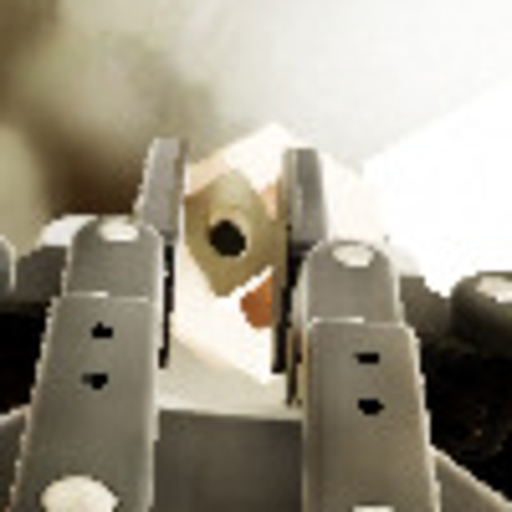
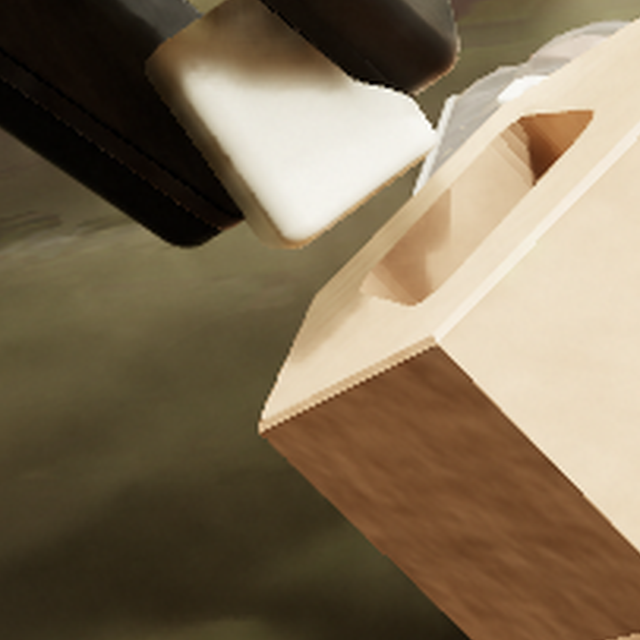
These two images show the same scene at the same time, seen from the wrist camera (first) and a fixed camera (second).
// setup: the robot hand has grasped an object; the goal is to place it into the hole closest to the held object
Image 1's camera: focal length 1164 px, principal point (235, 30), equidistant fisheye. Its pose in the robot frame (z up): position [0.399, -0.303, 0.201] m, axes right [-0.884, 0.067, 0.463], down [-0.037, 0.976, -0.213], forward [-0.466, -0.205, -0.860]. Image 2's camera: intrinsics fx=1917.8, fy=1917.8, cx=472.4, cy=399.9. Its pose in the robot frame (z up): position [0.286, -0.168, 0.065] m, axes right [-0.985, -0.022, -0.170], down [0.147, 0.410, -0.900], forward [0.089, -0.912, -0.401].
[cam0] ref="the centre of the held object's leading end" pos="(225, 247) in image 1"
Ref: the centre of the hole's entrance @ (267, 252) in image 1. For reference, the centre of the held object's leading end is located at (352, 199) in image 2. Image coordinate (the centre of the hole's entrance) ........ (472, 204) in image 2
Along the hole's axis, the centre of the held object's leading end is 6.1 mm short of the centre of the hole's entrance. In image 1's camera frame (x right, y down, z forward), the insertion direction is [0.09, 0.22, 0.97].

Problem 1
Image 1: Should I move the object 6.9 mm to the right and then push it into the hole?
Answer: No. Swing the object's back end 7° to the left and 7° toward the bottom of the picture, pivoting on its leading end. Then make that move, and guide it straight in.
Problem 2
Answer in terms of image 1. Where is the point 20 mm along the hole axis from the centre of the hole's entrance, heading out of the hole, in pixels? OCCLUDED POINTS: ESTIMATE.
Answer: (260, 249)
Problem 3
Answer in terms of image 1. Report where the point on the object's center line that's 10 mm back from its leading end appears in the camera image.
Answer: (227, 238)
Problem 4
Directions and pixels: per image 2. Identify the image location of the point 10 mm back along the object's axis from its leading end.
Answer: (275, 89)
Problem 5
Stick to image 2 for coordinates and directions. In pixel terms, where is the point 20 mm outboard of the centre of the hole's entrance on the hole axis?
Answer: (286, 6)
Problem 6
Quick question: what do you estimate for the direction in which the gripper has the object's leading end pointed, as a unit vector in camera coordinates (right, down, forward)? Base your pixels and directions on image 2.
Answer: [0.56, 0.80, 0.21]
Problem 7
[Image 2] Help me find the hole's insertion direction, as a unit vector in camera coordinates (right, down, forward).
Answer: [0.67, 0.69, 0.27]
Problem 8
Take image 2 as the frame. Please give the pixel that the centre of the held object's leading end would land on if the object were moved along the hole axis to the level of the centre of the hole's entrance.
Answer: (406, 256)
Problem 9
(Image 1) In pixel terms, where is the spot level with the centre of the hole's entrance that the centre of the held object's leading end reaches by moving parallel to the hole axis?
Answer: (228, 249)
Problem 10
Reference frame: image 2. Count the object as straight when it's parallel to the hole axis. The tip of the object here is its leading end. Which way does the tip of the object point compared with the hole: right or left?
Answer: Left
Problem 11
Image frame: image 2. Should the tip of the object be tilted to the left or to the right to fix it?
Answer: The tip should be tilted to the right.
